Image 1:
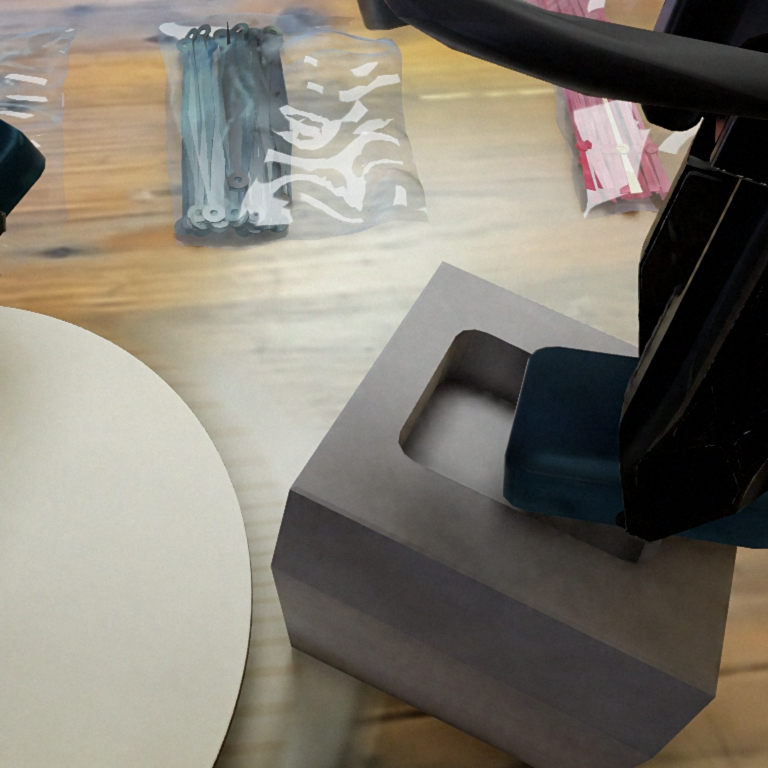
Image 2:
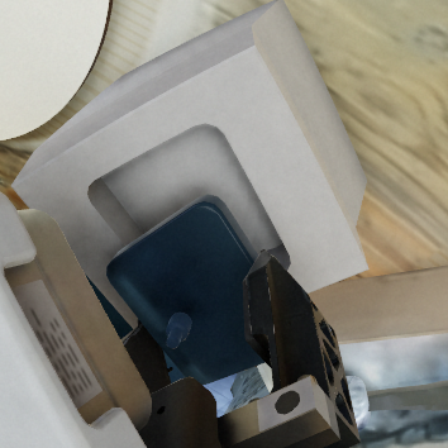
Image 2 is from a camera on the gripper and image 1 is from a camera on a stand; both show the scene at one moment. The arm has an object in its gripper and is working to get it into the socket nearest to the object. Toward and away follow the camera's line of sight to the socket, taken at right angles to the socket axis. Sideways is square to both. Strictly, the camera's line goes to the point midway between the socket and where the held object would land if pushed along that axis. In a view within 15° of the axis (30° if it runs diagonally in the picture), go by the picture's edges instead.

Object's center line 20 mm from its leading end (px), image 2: (200, 319)
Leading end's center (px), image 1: (651, 457)
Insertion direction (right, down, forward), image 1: [-0.22, 0.69, 0.69]
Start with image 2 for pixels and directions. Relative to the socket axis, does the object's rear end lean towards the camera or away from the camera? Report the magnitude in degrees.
14.6 degrees towards
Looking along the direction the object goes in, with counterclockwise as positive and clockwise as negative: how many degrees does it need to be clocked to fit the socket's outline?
-6.8°
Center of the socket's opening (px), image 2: (194, 227)
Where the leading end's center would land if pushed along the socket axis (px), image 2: (210, 273)
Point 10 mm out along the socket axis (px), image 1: (571, 409)
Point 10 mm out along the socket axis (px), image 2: (193, 244)
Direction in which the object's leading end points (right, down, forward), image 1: [0.02, 0.80, 0.60]
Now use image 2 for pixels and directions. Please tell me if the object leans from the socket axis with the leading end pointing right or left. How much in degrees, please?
7.2 degrees right
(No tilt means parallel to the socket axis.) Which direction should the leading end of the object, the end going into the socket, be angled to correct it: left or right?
left
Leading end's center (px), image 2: (209, 293)
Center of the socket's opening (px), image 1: (555, 438)
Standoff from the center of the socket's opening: 11.5 mm
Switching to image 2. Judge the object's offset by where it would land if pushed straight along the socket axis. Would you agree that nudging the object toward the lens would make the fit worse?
No
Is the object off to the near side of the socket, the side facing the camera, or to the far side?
far
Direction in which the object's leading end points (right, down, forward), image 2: [0.16, -0.44, 0.89]
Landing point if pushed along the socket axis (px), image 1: (630, 489)
